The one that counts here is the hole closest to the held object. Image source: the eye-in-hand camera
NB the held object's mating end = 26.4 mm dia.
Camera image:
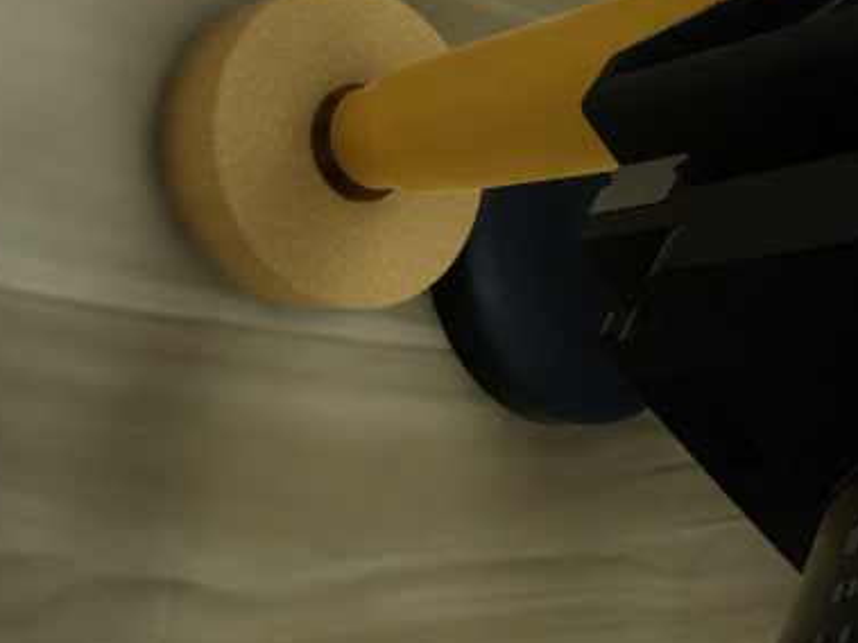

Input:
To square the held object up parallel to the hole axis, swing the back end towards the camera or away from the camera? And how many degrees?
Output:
0°
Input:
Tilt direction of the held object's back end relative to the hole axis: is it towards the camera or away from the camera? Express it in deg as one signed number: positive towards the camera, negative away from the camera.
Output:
0
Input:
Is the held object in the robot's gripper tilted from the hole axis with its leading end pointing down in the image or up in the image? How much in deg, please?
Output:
1° down
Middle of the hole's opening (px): (360, 142)
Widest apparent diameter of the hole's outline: 120 px
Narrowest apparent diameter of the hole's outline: 96 px
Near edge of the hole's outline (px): (311, 151)
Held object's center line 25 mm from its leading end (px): (438, 124)
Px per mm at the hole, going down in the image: 4.2
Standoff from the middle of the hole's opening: 1.9 mm
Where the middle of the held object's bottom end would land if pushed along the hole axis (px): (365, 139)
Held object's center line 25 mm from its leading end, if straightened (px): (437, 126)
